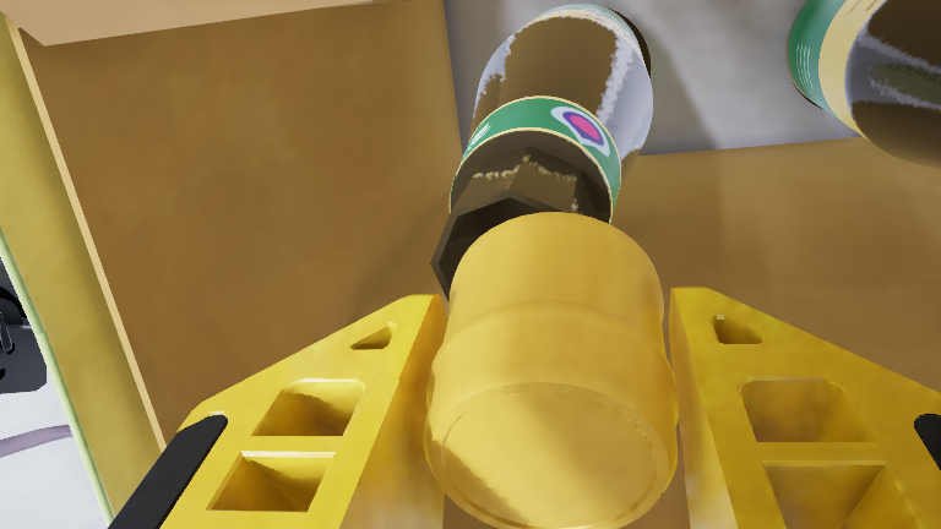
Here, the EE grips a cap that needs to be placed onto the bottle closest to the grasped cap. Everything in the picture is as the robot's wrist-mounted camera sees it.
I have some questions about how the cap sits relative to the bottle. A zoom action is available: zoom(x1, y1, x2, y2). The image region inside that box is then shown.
zoom(310, 50, 780, 520)
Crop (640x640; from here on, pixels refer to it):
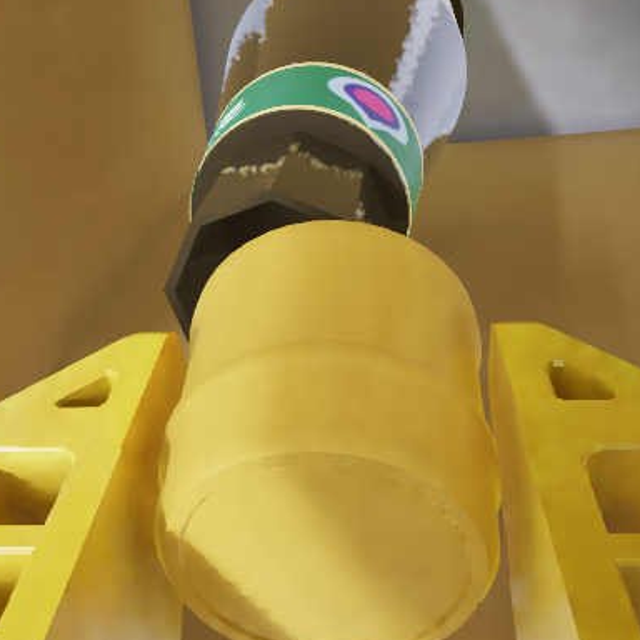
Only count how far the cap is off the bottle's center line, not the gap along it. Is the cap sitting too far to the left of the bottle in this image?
No
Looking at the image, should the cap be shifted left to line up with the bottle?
Yes
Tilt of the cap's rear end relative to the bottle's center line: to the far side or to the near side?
Far side
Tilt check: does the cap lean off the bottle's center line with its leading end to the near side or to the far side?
Near side
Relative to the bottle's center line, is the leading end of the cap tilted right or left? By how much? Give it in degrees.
Left, 6 deg
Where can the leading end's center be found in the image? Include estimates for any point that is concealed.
(333, 340)
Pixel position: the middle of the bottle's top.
(271, 296)
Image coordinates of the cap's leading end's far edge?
(301, 439)
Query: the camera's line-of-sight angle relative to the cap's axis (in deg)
38 deg
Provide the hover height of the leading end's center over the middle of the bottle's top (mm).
7.7 mm
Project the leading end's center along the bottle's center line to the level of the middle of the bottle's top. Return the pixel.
(337, 314)
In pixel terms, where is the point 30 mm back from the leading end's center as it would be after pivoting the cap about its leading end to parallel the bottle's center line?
(308, 478)
